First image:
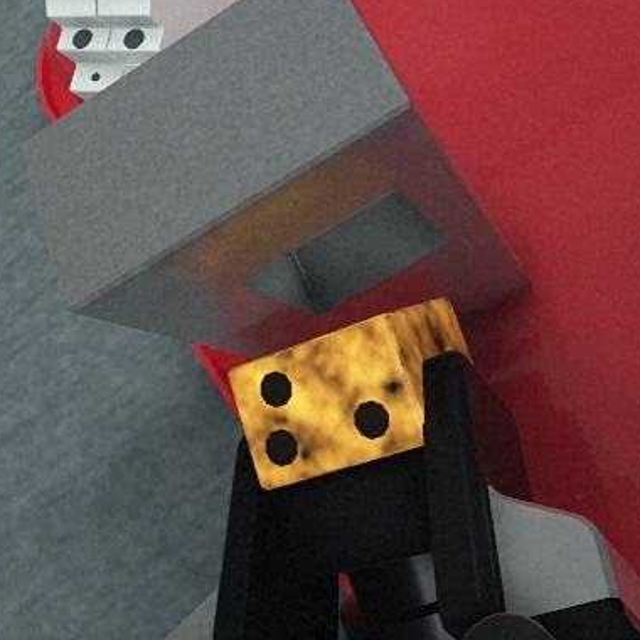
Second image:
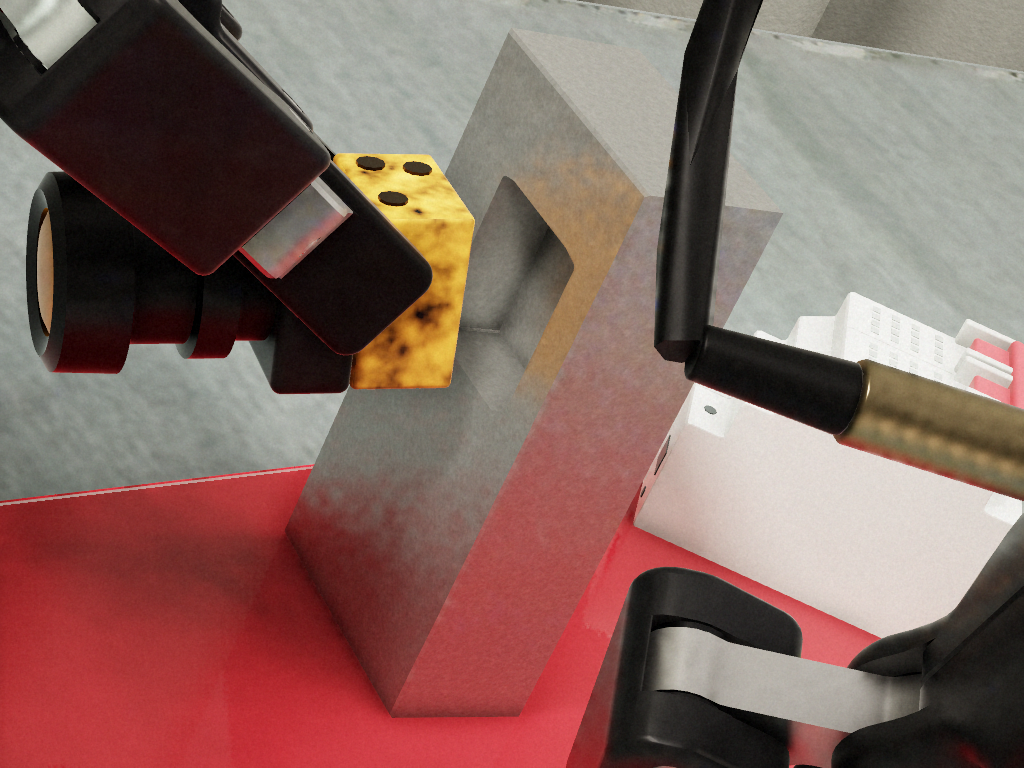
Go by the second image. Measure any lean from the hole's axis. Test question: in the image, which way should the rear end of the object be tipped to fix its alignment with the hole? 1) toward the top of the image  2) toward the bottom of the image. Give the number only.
1
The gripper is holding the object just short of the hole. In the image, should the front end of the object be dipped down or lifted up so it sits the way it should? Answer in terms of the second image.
down
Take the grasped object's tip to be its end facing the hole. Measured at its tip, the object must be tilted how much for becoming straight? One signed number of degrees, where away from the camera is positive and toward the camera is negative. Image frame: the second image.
+15°
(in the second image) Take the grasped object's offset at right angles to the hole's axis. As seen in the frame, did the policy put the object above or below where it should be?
Above
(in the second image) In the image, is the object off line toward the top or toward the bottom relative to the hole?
Toward the top
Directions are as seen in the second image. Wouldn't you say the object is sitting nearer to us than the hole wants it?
No
